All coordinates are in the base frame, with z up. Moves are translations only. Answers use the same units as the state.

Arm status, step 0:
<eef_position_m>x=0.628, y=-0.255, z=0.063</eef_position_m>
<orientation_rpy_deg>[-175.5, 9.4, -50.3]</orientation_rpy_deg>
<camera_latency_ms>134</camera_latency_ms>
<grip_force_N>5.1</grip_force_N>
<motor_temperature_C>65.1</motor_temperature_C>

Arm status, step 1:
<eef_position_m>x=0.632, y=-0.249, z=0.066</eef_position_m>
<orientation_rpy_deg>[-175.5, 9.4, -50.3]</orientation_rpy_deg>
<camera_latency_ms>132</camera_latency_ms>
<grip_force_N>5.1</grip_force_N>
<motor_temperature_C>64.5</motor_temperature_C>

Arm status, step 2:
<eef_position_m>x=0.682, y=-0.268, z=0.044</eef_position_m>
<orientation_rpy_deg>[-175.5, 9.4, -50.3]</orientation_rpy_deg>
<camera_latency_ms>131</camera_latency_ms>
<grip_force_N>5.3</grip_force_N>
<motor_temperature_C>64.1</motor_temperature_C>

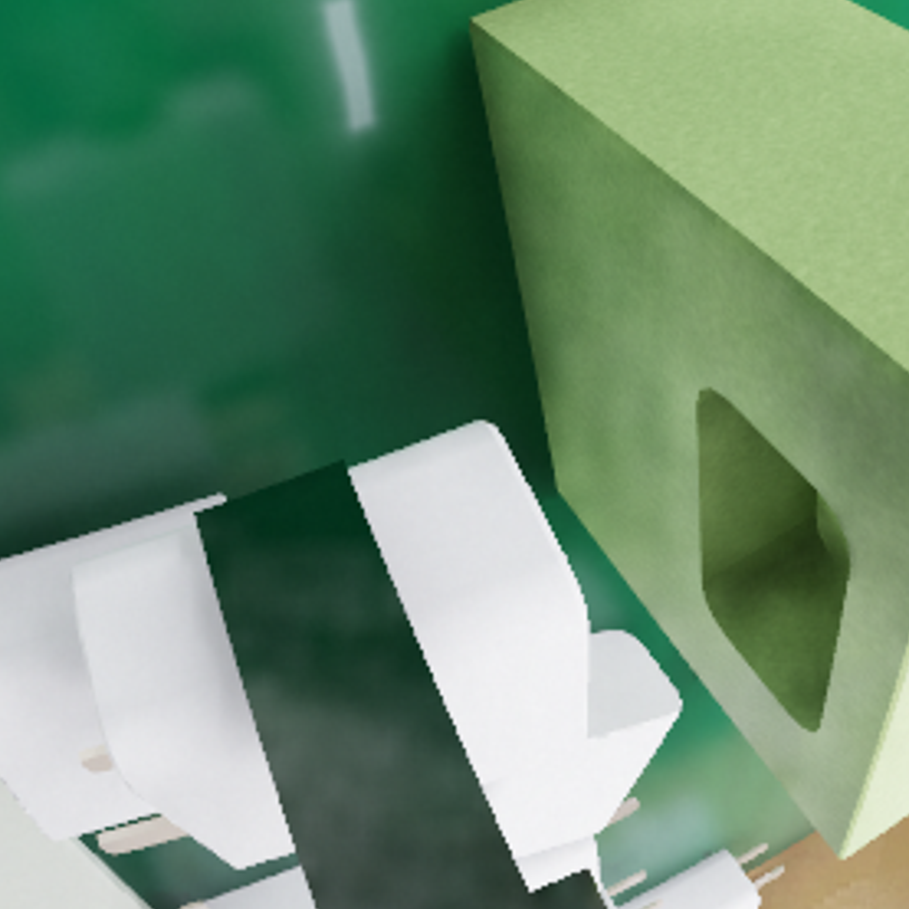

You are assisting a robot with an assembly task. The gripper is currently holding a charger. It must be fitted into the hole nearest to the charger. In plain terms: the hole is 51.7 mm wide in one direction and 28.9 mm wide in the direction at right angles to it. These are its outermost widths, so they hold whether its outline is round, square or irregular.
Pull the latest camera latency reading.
131 ms
